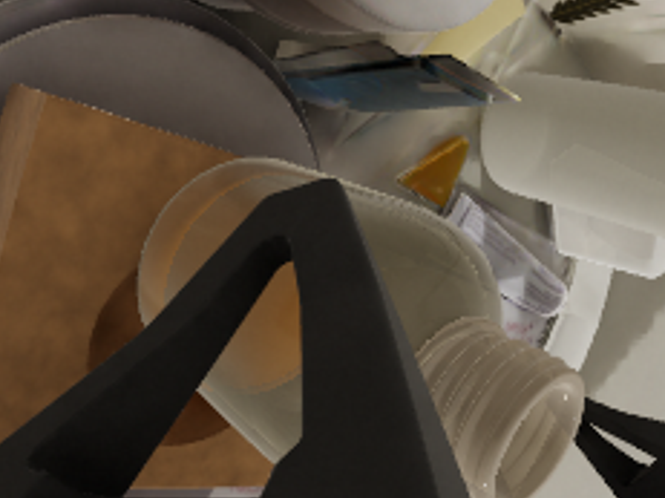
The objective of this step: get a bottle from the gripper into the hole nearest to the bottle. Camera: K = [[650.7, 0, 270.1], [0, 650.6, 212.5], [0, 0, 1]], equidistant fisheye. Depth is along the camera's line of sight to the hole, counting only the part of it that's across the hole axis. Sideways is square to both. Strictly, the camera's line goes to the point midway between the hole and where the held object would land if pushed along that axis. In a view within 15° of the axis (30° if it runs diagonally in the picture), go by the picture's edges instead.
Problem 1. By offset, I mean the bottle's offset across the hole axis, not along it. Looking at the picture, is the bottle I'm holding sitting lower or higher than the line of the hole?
higher

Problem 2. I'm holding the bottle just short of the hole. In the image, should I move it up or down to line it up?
down

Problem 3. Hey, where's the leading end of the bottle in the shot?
(238,267)

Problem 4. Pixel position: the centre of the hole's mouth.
(196,348)

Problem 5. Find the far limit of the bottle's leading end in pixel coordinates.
(300,320)

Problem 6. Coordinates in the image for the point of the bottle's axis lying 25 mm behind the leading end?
(299,305)

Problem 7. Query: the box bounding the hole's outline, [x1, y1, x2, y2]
[87, 239, 291, 445]

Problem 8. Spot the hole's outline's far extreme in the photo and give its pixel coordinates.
(264,394)

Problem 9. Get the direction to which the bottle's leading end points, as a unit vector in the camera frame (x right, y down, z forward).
[-0.55, -0.25, 0.80]

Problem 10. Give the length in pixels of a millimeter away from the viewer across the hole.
3.2

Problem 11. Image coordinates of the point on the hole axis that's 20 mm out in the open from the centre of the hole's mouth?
(237,385)

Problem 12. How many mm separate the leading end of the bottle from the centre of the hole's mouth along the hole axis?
3 mm

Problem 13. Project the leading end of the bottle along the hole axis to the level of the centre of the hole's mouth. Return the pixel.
(233,264)

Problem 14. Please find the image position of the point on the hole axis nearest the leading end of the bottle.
(201,353)

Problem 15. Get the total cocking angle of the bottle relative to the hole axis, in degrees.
1
